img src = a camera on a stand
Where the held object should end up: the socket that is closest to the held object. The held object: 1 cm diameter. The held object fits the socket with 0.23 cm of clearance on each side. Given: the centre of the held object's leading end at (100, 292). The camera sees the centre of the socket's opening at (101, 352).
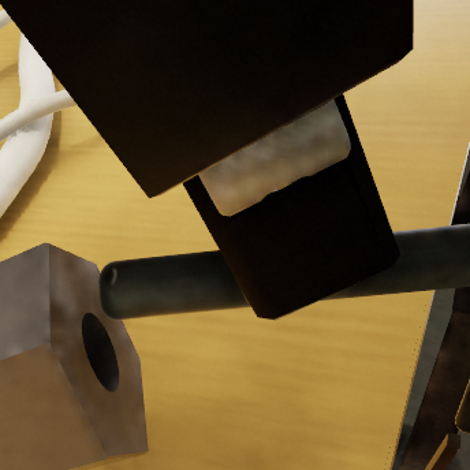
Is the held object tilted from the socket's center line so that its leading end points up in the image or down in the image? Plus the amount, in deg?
15° up

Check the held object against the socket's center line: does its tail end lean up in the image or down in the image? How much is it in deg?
15° down

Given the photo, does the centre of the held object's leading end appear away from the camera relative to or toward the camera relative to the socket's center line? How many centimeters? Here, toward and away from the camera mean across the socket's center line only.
0.04 cm toward

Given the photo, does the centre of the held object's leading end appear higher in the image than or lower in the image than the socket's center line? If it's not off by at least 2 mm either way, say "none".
Higher

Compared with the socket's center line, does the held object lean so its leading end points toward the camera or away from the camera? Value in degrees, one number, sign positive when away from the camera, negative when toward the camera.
-21

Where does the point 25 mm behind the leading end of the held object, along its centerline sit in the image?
(252, 277)

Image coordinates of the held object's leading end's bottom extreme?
(102, 319)

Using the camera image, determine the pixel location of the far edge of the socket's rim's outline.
(113, 346)

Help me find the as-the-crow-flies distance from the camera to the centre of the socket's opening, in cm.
13.8 cm

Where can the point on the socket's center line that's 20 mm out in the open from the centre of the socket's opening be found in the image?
(214, 313)

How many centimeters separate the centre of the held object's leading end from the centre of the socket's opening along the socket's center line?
0.35 cm

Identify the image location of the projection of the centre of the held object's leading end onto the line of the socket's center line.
(119, 345)

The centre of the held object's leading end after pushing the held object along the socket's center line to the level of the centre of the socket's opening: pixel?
(81, 299)

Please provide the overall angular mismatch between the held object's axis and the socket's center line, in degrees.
26
